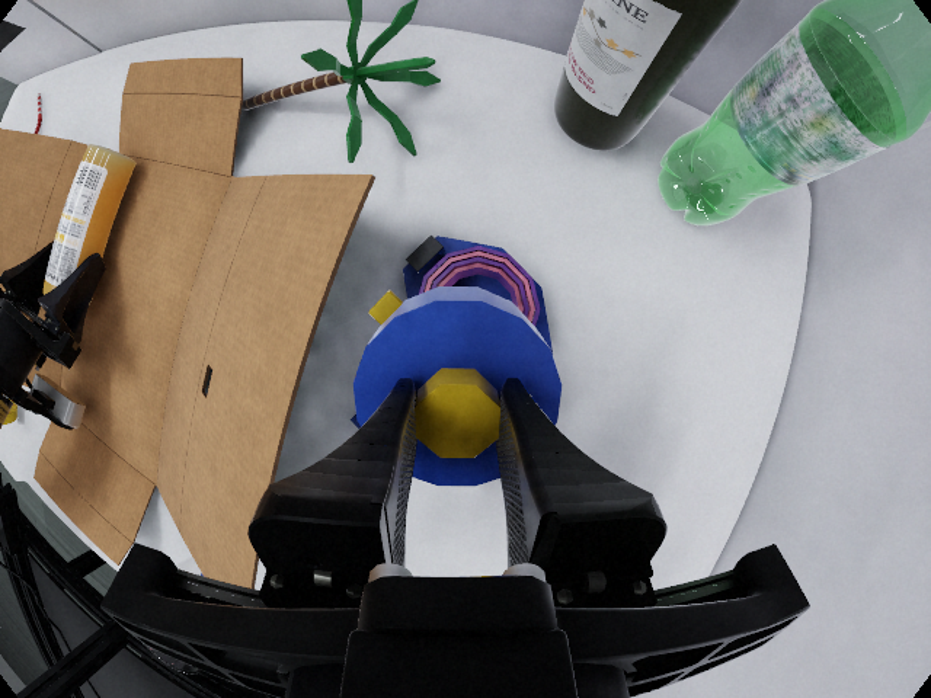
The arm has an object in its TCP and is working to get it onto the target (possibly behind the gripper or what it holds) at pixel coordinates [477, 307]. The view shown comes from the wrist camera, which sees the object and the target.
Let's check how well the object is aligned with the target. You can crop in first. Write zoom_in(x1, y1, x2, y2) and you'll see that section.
zoom_in(210, 60, 640, 490)
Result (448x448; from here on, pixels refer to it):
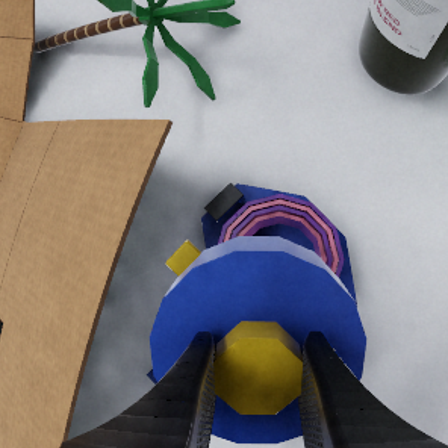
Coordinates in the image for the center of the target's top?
(279, 258)
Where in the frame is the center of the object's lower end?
(258, 327)
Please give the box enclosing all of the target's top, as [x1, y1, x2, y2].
[214, 194, 343, 322]
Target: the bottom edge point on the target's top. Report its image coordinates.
(278, 323)
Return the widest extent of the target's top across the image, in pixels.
130
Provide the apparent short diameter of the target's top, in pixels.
127
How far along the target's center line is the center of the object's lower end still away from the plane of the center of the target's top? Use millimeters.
Hard to tell when looking along the axis: about 31 to 52 mm. A look from the side would settle it.
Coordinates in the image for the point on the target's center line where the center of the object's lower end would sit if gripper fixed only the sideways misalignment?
(279, 250)
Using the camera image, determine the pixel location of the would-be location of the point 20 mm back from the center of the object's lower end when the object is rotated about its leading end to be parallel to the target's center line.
(254, 333)
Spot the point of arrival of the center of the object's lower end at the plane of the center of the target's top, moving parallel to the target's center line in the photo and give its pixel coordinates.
(262, 319)
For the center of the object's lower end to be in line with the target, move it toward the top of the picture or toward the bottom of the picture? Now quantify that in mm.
29.2 mm up
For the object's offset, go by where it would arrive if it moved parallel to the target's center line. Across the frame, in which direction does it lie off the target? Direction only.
left
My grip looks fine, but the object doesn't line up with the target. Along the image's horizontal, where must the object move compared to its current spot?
To the right of it.
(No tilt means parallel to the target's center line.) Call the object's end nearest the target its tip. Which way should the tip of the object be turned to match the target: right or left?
Right
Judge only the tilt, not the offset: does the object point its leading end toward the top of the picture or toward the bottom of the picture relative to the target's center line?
up
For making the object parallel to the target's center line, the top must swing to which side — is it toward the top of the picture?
yes
